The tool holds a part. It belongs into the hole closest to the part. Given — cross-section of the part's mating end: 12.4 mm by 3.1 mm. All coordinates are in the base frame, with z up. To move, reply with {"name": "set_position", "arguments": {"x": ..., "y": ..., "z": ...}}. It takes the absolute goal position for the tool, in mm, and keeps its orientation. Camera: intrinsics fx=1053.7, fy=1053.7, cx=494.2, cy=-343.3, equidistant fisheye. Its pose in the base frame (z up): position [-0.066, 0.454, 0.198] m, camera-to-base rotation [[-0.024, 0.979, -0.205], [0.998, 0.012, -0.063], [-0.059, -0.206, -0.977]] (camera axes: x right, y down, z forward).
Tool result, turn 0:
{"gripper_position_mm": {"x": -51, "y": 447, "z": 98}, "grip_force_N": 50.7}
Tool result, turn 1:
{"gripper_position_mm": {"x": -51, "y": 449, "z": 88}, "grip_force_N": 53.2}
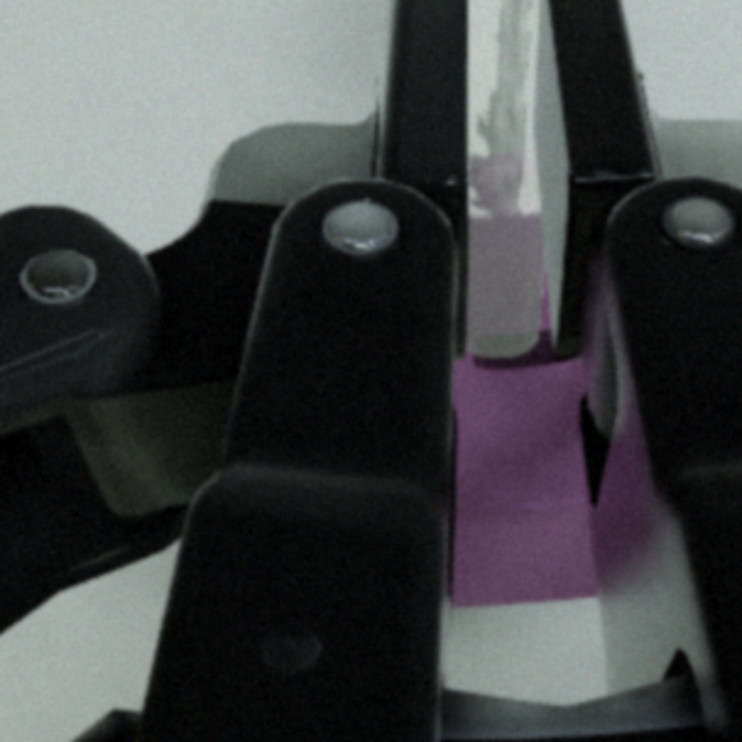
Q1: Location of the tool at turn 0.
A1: {"x": -51, "y": 447, "z": 98}
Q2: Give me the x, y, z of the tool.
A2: {"x": -51, "y": 449, "z": 88}
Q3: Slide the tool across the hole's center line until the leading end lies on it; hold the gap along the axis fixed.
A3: {"name": "set_position", "arguments": {"x": -52, "y": 454, "z": 88}}
